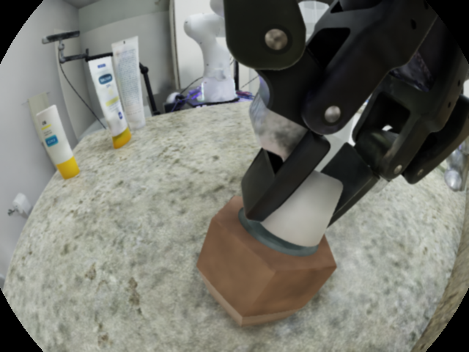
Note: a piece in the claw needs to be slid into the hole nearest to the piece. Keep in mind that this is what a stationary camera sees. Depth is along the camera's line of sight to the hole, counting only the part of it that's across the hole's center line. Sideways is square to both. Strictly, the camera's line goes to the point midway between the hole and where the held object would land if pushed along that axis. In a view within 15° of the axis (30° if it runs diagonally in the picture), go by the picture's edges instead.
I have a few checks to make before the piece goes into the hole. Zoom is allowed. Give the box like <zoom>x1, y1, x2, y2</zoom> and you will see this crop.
<zoom>190, 130, 370, 310</zoom>
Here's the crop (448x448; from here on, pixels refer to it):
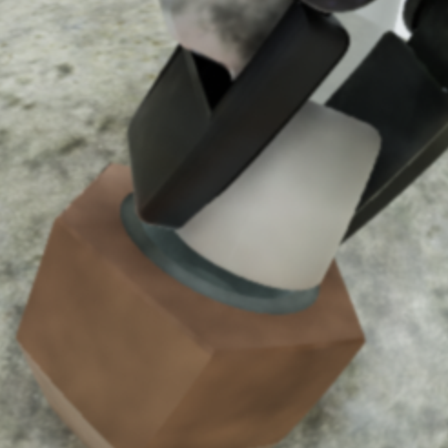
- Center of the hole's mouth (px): [223, 241]
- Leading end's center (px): [247, 245]
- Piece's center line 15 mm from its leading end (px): [285, 157]
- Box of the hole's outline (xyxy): [141, 196, 301, 298]
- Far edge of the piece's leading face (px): [256, 223]
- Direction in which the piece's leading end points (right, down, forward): [-0.32, 0.93, 0.17]
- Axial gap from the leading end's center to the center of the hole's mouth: 3 mm
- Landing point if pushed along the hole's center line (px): [239, 259]
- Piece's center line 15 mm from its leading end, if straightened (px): [289, 160]
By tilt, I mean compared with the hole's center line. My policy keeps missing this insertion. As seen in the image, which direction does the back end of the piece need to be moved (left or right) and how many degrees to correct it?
Right, 3 degrees
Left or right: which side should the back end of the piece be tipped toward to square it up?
Right
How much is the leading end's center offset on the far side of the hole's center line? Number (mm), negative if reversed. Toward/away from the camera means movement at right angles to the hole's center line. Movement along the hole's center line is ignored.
-3
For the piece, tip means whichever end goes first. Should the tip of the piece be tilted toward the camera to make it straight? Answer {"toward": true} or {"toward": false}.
{"toward": false}
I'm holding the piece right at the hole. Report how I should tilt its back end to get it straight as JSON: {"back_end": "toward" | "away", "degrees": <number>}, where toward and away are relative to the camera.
{"back_end": "toward", "degrees": 4}
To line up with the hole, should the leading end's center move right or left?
Left
